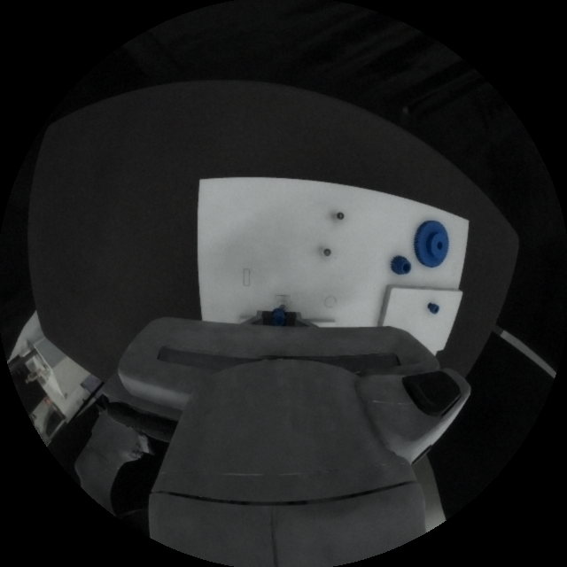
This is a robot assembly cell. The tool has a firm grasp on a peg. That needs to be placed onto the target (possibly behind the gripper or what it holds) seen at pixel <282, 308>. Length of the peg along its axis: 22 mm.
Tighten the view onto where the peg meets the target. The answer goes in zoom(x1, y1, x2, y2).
zoom(210, 260, 310, 360)
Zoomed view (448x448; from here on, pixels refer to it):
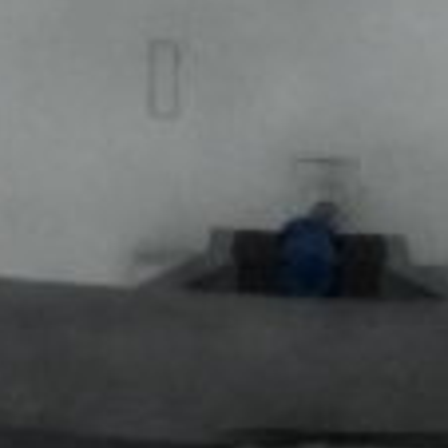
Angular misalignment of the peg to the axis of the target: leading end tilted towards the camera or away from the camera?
towards
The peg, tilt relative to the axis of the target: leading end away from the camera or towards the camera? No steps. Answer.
towards
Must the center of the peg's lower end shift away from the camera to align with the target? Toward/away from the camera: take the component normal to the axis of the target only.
yes
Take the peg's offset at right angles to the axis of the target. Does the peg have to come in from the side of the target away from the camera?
No
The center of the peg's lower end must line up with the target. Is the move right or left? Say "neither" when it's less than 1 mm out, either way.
right
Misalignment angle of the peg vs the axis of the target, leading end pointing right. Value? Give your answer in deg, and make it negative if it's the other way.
-1
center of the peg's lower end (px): [307, 243]
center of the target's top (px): [325, 218]
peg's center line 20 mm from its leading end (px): [308, 292]
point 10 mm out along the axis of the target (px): [325, 235]
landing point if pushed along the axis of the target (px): [307, 210]
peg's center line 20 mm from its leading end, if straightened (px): [307, 285]
